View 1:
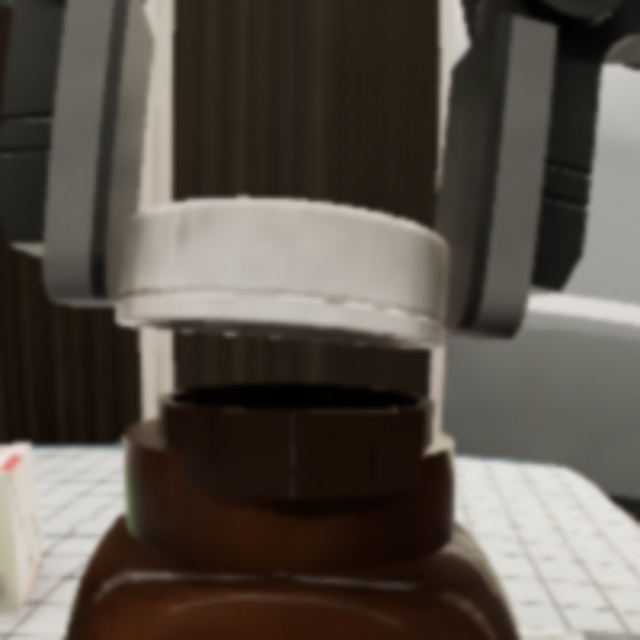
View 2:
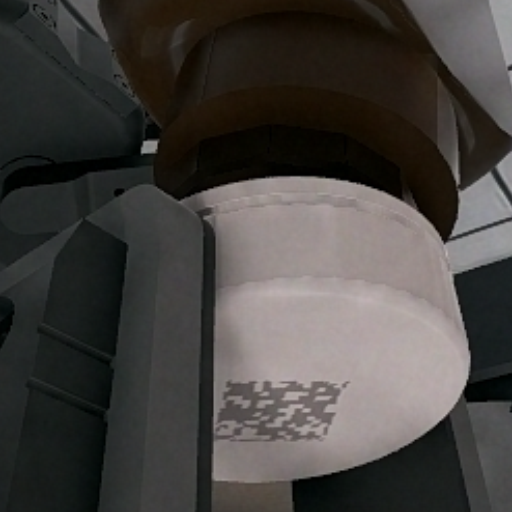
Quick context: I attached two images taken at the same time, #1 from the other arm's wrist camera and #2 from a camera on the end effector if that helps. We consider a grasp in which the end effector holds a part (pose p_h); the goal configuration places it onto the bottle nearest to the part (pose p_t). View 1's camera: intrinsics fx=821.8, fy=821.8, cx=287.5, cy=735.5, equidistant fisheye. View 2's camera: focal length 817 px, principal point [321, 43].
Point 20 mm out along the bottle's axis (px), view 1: [298, 231]
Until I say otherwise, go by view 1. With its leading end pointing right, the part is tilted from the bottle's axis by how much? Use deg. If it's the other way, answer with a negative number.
-3.9
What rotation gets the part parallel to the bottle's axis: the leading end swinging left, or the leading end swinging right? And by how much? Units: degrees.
Right, 3.9°
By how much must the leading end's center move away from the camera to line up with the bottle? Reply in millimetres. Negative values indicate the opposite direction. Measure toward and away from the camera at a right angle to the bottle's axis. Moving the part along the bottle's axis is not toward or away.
-1.2
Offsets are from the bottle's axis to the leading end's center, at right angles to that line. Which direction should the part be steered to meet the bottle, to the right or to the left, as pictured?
It should be steered to the right.
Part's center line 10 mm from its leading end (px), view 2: [285, 375]
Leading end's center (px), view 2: [278, 291]
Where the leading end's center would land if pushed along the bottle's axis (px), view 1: [278, 394]
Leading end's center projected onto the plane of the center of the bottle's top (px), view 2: [281, 236]
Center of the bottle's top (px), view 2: [283, 248]
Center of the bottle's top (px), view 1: [295, 395]
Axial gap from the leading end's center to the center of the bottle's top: 7.7 mm
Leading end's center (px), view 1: [279, 331]
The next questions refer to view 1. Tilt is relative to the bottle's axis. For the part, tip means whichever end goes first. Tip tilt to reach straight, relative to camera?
4.7° away from the camera.
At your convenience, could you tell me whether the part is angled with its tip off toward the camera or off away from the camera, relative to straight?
Toward
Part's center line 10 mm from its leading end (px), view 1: [286, 251]
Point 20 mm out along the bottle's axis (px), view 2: [276, 408]
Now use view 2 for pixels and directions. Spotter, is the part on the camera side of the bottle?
Yes
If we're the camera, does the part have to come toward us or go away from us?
away from us
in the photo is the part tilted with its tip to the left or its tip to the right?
left
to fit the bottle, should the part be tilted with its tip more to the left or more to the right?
right
